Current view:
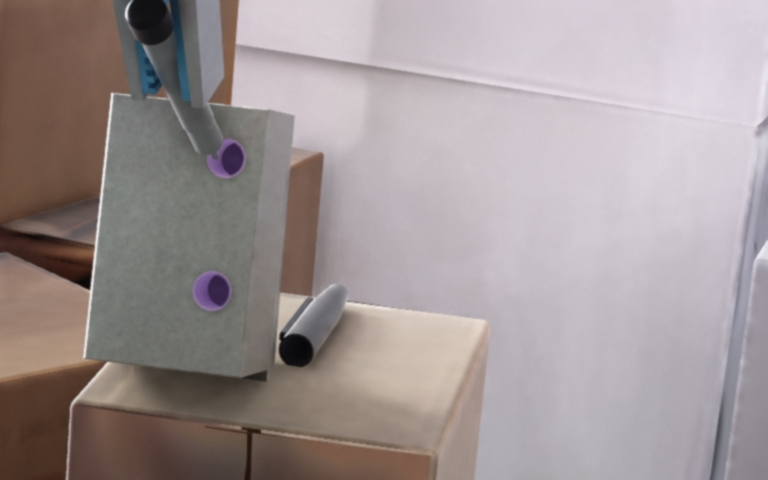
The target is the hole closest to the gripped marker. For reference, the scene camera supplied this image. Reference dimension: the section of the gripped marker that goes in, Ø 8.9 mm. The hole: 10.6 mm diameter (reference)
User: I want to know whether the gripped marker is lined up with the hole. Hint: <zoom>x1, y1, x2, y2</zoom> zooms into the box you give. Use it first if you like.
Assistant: <zoom>170, 100, 280, 210</zoom>
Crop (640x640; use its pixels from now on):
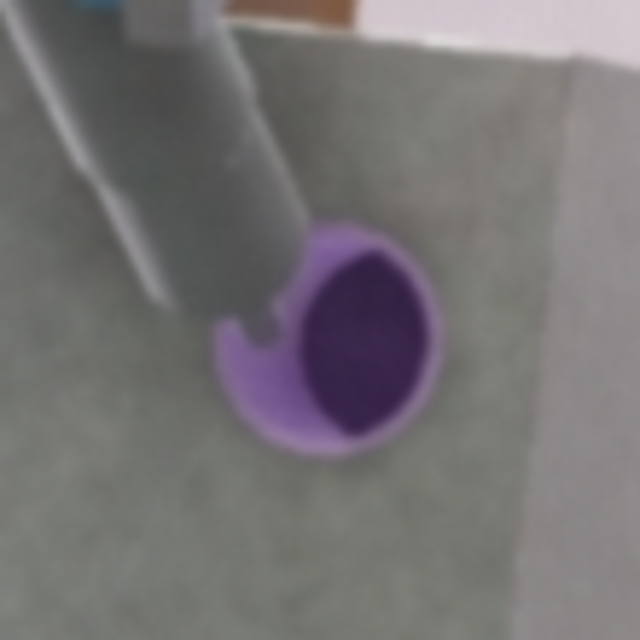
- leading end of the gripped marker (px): (268, 338)
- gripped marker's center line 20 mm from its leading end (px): (173, 137)
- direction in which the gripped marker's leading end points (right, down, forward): [0.18, 0.47, 0.86]
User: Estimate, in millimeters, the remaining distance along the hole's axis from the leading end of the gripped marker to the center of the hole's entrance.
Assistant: Can't tell exactly from nearly end-on: probably 0 to 19 mm. A look from the side would help.
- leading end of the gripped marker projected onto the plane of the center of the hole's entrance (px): (269, 338)
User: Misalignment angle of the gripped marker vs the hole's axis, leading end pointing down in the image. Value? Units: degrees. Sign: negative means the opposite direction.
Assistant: 29
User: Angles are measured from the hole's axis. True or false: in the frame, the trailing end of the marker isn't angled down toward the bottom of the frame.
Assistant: True
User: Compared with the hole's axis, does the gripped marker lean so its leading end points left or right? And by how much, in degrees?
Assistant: 3° right
